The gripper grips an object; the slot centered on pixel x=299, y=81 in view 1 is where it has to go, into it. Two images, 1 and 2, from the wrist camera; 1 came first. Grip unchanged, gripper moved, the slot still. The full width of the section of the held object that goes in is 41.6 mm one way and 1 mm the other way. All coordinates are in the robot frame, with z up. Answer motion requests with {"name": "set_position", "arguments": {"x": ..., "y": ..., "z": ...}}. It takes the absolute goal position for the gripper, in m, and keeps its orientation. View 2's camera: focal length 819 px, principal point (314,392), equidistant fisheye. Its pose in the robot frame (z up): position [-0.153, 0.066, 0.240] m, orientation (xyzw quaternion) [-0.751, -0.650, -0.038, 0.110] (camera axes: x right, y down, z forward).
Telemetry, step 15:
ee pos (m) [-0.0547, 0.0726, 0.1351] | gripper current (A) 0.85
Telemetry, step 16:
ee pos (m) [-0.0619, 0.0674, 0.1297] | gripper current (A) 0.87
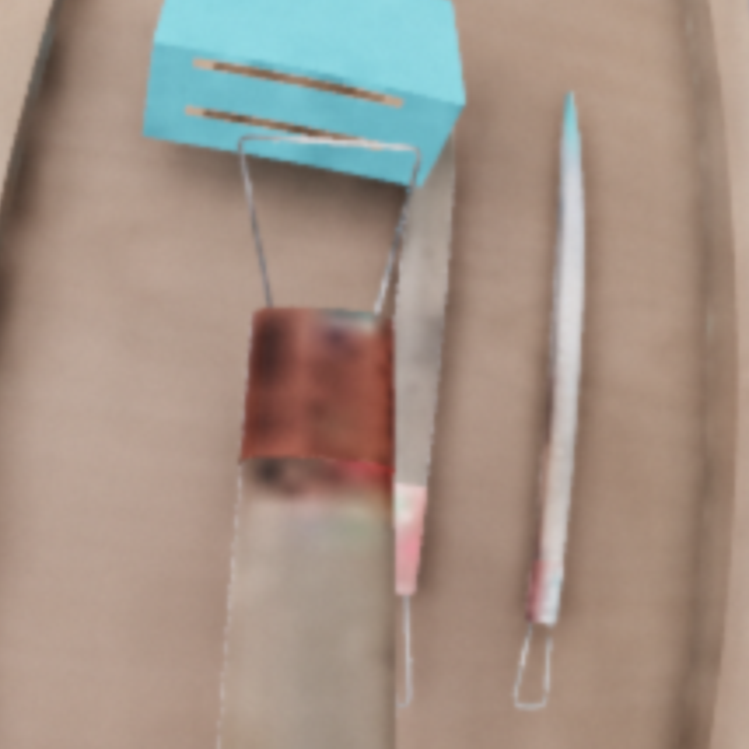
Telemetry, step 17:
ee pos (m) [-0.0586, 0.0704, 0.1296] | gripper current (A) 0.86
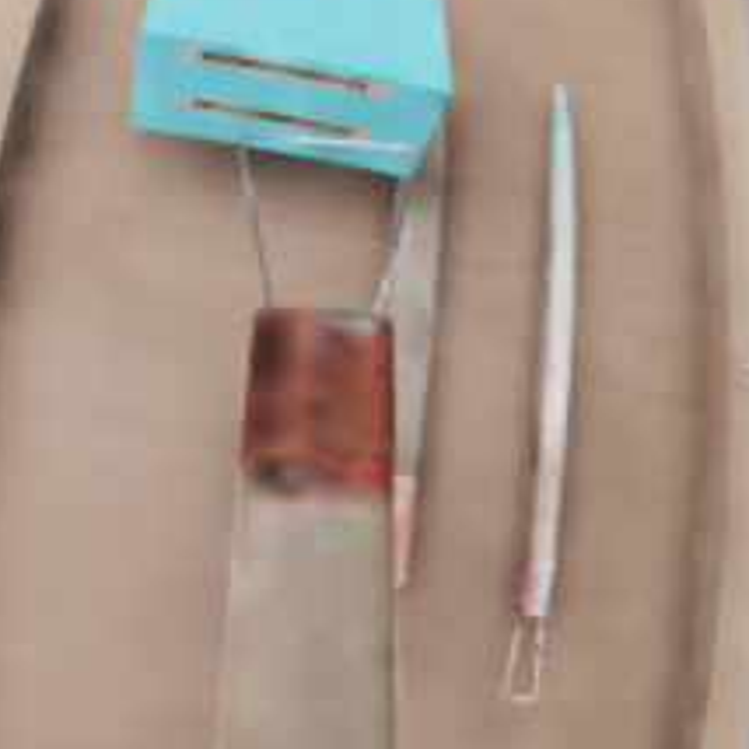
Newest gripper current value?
0.86 A
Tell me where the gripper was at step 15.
[-0.0547, 0.0726, 0.1351]
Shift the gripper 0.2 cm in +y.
{"name": "set_position", "arguments": {"x": -0.0586, "y": 0.0724, "z": 0.1296}}
